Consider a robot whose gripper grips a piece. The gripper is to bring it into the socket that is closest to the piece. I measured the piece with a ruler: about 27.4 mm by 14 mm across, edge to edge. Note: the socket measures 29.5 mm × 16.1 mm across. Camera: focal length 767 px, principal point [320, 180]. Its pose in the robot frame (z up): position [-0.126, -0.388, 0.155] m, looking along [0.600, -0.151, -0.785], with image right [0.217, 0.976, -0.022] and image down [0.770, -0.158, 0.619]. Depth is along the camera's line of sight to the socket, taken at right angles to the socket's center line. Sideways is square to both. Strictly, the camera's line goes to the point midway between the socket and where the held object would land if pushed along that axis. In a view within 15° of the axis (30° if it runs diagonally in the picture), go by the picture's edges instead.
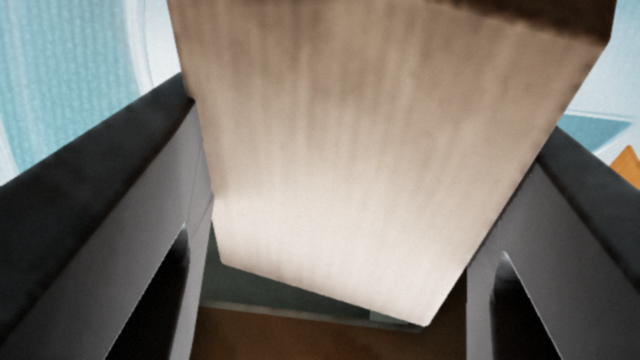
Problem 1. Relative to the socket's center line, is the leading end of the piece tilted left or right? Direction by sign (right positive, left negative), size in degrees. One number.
6.0
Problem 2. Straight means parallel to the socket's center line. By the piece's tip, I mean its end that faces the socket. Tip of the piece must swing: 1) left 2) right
1
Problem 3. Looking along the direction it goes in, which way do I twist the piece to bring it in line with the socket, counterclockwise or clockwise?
Twist it 12.2° counterclockwise.
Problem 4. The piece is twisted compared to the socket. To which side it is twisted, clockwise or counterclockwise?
Clockwise
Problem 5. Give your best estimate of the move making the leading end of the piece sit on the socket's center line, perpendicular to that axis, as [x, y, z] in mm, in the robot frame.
[-1.5, -3.3, -0.2]
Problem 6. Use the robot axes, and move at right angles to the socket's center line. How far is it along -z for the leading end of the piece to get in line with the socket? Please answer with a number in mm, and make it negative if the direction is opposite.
0.2
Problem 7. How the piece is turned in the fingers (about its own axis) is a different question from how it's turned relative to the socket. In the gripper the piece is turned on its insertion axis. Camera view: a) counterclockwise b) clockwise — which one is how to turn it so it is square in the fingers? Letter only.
a
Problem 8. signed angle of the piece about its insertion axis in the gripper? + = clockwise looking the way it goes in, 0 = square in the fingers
+12.5°
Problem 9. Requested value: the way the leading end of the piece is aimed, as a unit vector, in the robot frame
[0.87, -0.25, -0.43]
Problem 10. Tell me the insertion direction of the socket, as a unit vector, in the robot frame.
[0.82, -0.34, -0.46]
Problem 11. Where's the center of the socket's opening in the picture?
[306, 252]
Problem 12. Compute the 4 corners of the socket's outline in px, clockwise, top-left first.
[205, 183], [415, 212], [411, 325], [186, 297]
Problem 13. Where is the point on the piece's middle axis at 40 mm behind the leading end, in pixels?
[369, 72]
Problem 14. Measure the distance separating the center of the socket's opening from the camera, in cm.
10.4 cm
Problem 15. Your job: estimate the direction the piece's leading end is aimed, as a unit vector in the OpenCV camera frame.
[-0.04, 0.44, 0.90]
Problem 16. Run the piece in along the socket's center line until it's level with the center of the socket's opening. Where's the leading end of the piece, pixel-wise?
[332, 257]
